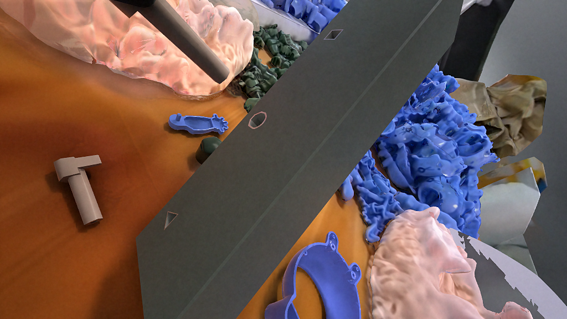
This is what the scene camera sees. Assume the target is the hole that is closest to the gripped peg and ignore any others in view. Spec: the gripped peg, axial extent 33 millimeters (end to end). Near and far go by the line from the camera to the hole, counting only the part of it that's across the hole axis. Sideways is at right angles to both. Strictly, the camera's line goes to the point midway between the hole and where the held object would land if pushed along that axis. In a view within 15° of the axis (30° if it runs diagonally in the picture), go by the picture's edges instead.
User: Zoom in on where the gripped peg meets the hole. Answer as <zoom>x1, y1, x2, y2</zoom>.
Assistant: <zoom>120, 0, 320, 200</zoom>
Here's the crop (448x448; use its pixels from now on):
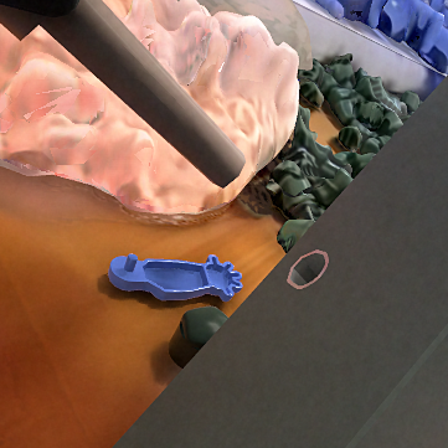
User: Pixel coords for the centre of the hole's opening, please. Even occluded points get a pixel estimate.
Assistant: [307, 269]
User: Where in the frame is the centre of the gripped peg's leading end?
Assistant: [229, 170]
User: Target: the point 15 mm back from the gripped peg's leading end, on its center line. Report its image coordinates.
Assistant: [134, 76]
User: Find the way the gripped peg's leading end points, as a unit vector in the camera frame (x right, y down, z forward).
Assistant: [0.47, 0.37, 0.80]
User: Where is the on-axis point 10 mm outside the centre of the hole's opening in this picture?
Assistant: [274, 231]
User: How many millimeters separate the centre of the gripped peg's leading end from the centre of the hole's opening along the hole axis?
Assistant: 23.1 mm
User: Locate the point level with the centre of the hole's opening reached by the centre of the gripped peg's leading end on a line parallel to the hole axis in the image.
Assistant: [316, 272]
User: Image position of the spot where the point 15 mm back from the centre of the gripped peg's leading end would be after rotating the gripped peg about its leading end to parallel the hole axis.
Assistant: [139, 66]
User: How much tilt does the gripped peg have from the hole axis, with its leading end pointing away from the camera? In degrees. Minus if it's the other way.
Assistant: 6
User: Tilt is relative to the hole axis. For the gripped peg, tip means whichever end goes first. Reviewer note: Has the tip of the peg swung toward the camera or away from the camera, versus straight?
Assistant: The tip has swung 6° away from the camera.
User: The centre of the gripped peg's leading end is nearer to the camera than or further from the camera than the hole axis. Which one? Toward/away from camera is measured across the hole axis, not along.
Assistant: nearer
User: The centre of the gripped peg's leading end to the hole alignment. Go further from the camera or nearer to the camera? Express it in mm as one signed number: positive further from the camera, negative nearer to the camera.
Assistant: 2.9
